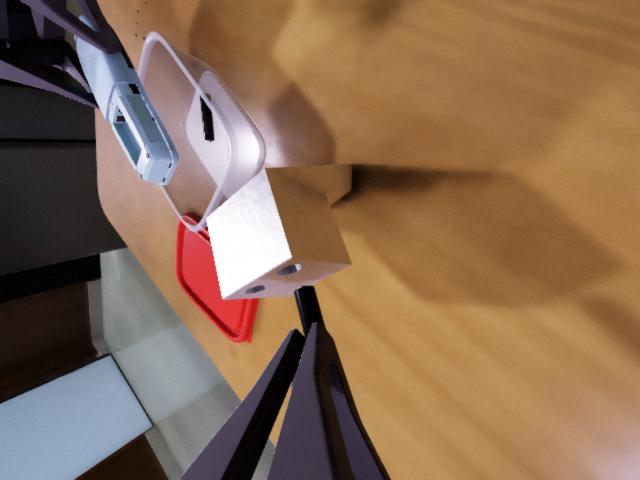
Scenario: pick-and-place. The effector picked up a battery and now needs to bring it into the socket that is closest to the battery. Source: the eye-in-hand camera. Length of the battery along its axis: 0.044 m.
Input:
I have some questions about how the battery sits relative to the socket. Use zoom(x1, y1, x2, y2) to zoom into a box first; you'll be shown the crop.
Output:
zoom(240, 250, 340, 350)
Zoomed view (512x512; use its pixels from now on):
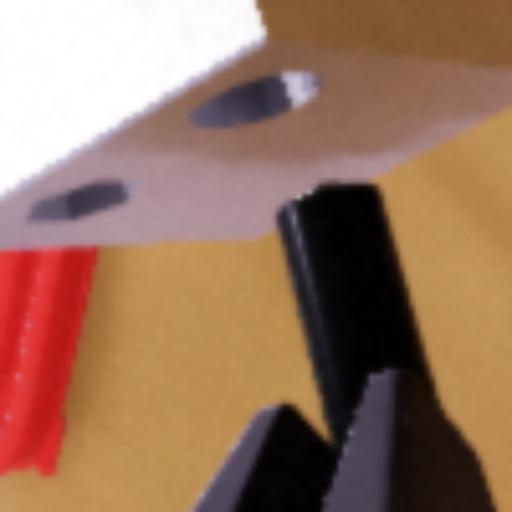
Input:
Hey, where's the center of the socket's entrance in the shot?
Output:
(255, 102)
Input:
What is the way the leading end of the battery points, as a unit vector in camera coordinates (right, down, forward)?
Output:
[-0.27, -0.90, 0.35]
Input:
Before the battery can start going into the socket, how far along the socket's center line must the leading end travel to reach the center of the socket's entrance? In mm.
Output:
9.9 mm
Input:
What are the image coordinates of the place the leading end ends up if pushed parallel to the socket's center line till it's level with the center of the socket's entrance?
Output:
(293, 89)
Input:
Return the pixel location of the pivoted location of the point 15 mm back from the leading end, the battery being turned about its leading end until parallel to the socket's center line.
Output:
(371, 341)
